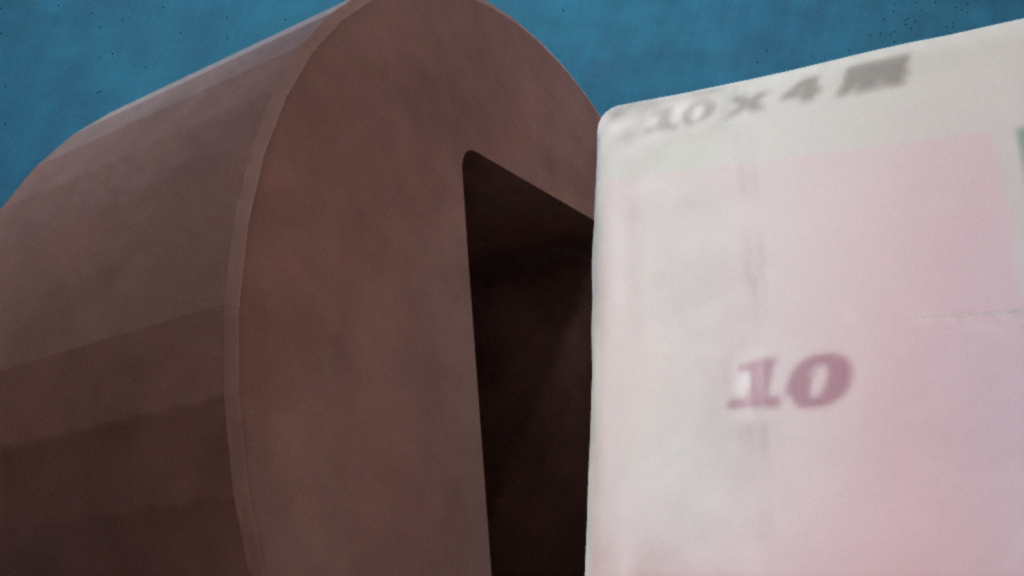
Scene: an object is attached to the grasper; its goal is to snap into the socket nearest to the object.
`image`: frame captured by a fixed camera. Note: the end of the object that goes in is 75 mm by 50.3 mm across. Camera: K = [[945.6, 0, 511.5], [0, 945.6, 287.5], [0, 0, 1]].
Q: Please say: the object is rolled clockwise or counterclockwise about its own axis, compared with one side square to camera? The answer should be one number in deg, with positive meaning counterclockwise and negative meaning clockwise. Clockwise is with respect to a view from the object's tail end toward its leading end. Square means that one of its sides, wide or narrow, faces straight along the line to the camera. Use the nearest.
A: -13.6

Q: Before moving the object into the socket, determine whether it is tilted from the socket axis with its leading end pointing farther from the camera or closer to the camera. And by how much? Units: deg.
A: Farther, 0.8 degrees

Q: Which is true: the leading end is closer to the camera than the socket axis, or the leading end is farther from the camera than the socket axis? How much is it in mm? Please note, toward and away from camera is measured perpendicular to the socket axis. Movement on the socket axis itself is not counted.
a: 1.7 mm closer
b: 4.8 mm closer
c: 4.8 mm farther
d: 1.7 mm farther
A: d

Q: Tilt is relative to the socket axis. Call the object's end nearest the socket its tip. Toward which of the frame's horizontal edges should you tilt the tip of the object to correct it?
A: Toward the bottom edge

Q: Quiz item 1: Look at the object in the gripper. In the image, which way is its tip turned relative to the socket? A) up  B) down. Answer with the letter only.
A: A

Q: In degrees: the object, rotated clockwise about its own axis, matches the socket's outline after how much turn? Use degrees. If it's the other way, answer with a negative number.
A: -5.6

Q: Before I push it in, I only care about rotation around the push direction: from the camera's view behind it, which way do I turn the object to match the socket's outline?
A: Counterclockwise

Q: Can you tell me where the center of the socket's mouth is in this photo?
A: x=568, y=416

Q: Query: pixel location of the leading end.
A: x=648, y=390

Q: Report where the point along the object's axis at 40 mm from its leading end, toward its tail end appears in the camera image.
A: x=929, y=374

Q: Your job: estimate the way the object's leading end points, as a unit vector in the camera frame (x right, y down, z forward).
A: [-0.86, 0.10, 0.50]

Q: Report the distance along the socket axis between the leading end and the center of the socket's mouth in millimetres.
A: 13.4 mm

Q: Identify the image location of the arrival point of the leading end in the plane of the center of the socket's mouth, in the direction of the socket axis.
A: x=571, y=404
